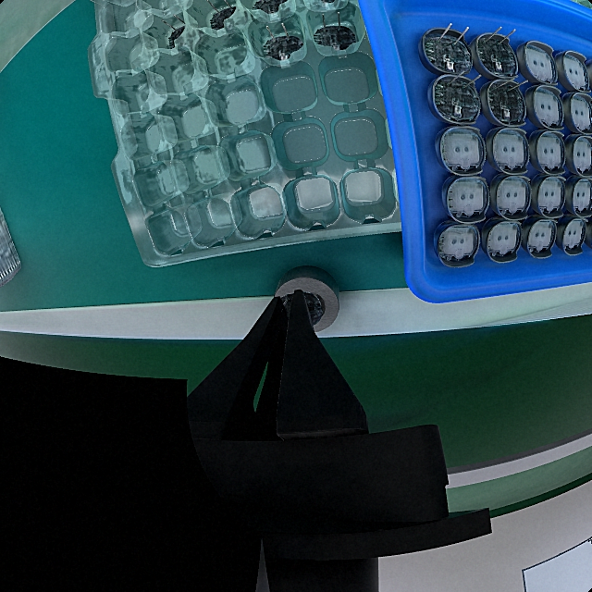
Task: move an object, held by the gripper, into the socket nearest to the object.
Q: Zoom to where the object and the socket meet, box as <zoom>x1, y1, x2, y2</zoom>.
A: <zoom>220, 190, 400, 370</zoom>
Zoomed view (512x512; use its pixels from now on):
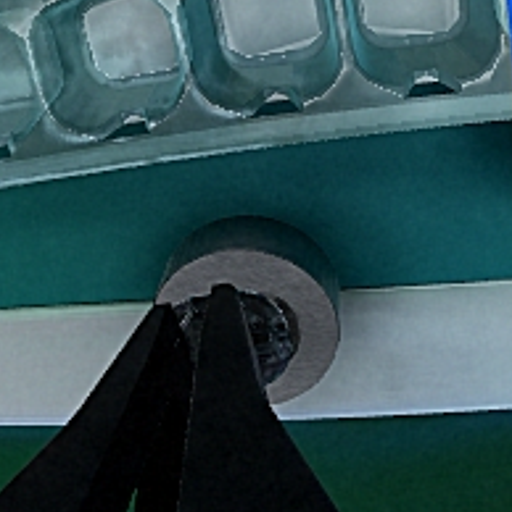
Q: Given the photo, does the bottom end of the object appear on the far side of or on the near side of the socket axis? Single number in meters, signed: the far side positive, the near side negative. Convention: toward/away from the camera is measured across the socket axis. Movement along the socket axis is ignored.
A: -0.0221
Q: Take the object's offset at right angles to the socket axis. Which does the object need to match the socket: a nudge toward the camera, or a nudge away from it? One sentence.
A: It needs a nudge away from the camera.
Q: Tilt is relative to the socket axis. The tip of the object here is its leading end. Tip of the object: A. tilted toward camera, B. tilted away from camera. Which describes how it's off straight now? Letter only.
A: B
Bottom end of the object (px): (224, 343)
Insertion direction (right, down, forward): [0.12, -0.51, 0.85]
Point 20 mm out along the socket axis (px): (235, 383)
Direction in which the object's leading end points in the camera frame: [0.10, -0.40, 0.91]
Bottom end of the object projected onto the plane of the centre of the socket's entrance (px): (243, 250)
